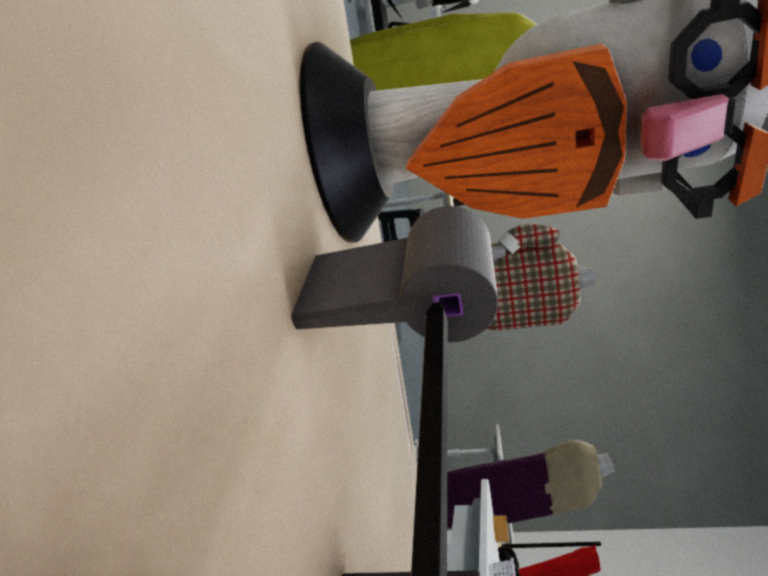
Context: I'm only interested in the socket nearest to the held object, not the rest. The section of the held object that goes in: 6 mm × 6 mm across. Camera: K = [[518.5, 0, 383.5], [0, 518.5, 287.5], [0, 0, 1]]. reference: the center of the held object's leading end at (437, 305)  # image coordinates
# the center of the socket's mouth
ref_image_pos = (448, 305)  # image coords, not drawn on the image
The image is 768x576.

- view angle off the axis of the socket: 37°
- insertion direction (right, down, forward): [0.10, -0.57, 0.82]
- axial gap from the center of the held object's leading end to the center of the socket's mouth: 0.0021 m
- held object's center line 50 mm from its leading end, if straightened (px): (433, 419)
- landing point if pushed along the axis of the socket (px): (437, 301)
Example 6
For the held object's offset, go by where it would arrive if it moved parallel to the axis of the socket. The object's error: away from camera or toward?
Toward the camera.
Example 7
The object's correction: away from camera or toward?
Away from the camera.
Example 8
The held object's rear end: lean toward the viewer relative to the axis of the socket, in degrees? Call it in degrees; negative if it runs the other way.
-1
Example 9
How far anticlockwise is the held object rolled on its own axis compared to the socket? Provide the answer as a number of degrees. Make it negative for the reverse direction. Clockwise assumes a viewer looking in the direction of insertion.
6
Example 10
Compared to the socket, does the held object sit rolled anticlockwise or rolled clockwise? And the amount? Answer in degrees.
anticlockwise, 6°
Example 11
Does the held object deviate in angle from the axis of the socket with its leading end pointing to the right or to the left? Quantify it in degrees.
0°
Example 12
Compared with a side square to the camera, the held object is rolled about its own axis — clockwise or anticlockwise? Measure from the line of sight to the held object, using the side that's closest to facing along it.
anticlockwise
